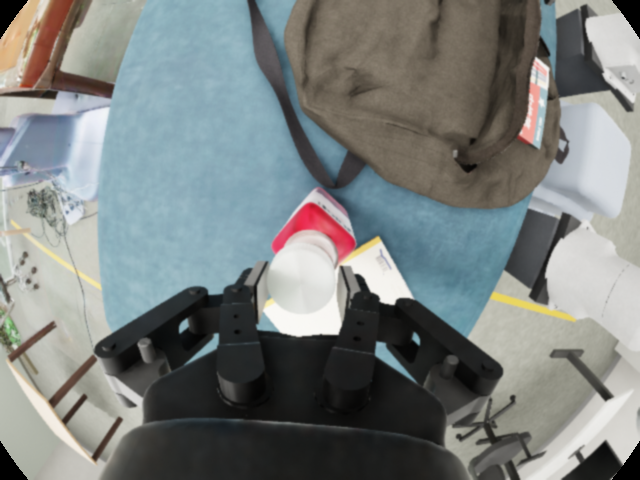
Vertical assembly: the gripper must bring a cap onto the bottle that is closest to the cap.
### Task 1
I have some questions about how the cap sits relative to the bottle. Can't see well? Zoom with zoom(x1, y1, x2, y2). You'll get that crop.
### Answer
zoom(230, 200, 350, 320)
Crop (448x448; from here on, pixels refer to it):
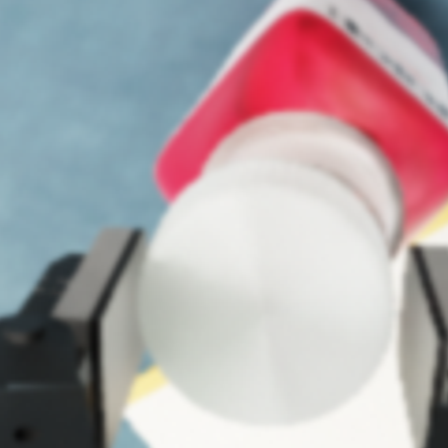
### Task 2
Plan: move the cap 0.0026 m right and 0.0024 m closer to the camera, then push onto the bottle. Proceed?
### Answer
No. Tilt the cap's tail end 2 deg left and 6 deg farther from the camera, pivoting on its leading end. Then make that move, and push it straight on.
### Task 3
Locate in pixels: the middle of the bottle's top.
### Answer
[290, 254]
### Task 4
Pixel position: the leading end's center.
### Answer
[270, 275]
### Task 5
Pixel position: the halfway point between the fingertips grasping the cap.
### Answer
[272, 305]
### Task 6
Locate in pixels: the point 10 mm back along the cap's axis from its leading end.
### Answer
[268, 295]
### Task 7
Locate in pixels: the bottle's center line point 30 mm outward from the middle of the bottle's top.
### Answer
[274, 335]
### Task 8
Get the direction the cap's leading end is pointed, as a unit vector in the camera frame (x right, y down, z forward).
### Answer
[-0.03, -0.20, 0.98]
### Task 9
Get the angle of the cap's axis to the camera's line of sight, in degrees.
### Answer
19
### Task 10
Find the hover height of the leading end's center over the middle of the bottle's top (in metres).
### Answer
0.0048
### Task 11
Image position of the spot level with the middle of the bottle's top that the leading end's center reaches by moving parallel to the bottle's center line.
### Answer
[273, 263]
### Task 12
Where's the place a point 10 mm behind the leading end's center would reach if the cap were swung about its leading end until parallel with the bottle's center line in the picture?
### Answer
[264, 300]
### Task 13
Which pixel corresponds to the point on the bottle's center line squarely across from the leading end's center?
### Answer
[288, 266]
